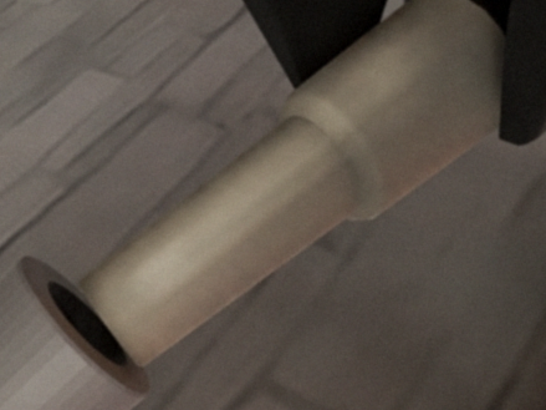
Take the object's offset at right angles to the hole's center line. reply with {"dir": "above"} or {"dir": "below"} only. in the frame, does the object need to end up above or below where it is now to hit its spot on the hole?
{"dir": "above"}

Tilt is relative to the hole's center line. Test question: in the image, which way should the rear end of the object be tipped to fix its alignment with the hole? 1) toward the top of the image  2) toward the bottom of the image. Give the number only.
1

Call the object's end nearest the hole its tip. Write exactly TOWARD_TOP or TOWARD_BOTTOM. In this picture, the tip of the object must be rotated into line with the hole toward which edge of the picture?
TOWARD_BOTTOM

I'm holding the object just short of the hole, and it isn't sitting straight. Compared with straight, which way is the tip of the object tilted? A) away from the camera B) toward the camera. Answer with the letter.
B
